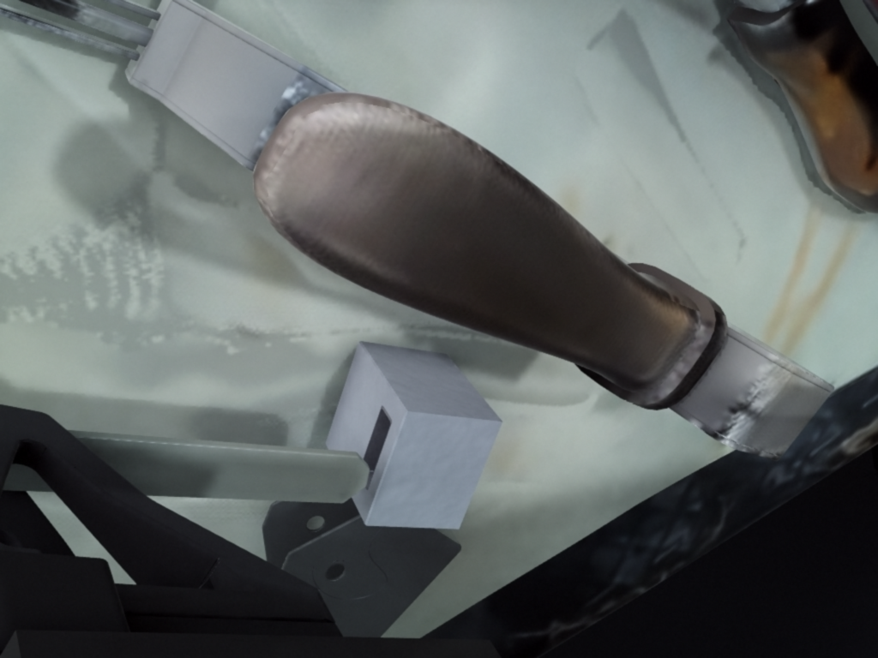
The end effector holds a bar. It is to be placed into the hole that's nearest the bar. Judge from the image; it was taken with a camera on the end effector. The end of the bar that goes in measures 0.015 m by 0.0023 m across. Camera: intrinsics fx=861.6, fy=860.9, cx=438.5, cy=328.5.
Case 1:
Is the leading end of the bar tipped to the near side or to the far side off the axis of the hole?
far side
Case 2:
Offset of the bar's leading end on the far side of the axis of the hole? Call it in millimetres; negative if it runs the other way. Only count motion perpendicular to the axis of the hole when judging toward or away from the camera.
-9.7
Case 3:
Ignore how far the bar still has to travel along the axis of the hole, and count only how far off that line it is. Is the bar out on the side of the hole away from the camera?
No
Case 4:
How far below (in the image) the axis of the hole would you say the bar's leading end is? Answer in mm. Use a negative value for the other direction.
+7.9
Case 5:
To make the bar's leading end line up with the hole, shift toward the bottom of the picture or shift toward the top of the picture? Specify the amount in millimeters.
7.9 mm up
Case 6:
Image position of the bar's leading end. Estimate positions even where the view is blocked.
(367, 478)
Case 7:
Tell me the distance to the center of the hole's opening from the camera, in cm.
23.4 cm
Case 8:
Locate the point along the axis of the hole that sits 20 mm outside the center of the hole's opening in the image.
(304, 441)
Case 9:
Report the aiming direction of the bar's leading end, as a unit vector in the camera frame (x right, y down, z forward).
[0.85, 0.14, 0.50]
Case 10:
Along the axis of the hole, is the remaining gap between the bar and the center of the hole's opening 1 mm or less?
no
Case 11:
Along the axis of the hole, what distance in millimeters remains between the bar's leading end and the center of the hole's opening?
5.7 mm
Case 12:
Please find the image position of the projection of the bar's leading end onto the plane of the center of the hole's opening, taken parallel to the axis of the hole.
(387, 479)
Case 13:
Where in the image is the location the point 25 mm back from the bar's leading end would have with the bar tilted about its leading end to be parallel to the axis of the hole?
(272, 471)
